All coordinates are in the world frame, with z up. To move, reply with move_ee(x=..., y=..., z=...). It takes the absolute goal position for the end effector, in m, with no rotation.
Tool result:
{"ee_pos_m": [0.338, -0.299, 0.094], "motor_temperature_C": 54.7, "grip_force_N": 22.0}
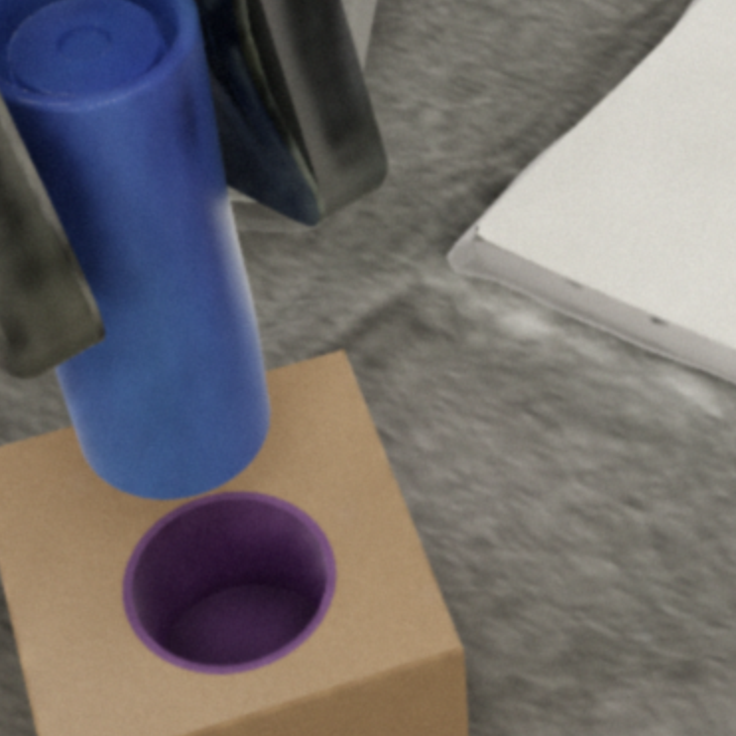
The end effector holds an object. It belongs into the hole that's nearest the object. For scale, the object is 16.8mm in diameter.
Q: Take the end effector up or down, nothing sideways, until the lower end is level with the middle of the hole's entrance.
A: move_ee(x=0.338, y=-0.299, z=0.066)
